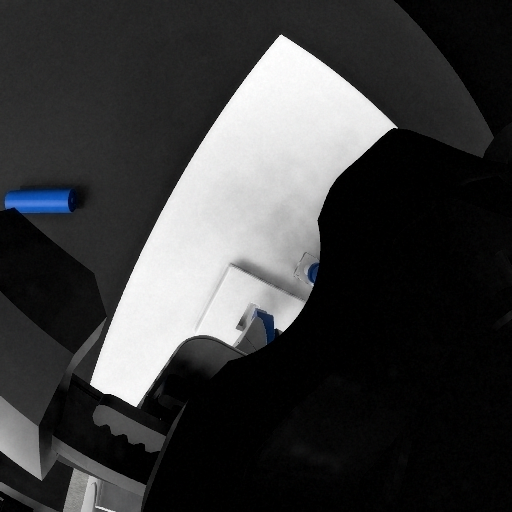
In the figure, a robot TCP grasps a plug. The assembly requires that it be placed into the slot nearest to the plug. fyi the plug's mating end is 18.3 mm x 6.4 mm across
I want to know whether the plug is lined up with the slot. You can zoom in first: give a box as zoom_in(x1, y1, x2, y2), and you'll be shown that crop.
zoom_in(200, 270, 300, 370)
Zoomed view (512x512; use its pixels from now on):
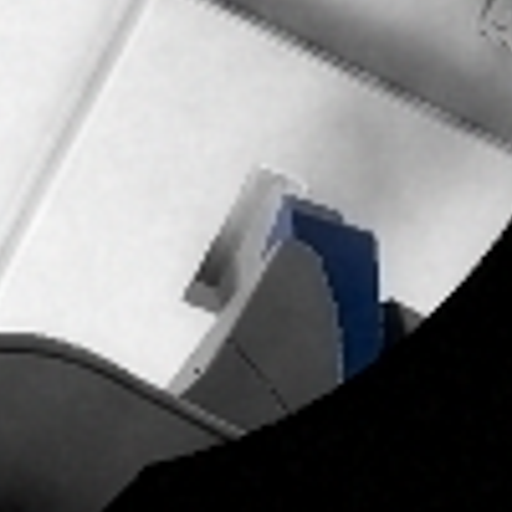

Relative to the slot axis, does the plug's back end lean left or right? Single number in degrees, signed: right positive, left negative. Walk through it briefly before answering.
Leading end at [284, 275]
10 mm back along its center line: [297, 310]
If it were straight, that would be at [309, 312]
The difference has a component of 12.2 px left
At about 9.26 px/mm, that's 12.2 / 9.26 = 1.3 mm
Its back end leans asin(1.3 / 10) = 7° that way, so its leading end points right
Answer: -7

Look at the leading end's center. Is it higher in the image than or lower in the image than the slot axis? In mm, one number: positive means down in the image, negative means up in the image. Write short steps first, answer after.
Leading end at [284, 275], slot at [245, 244]
Gap along the axis ≈ 14.5 mm
Pushed straight in, it lands at [252, 229]
Its miss has a component of 14.6 px up in the image
Scale that way ≈ 7.57 px/mm
Offset = 14.6 / 7.57 = 1.9 mm
Answer: -1.9

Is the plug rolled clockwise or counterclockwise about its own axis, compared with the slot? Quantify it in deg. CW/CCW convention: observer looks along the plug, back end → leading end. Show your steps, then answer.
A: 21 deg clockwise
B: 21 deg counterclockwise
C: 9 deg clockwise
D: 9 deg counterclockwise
Across its leading end, its midline runs from [257, 268] to [310, 283]
Matched to the slot, that would run from [259, 264] to [309, 287]
So it's rolled about 9° counterclockwise
Answer: D

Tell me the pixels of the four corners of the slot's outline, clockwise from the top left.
[256, 163], [309, 187], [233, 322], [180, 300]

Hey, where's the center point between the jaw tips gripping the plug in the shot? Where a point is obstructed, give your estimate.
[310, 307]

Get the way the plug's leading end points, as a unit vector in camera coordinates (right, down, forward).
[-0.14, -0.12, 0.98]

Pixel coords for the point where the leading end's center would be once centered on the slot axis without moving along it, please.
[276, 292]
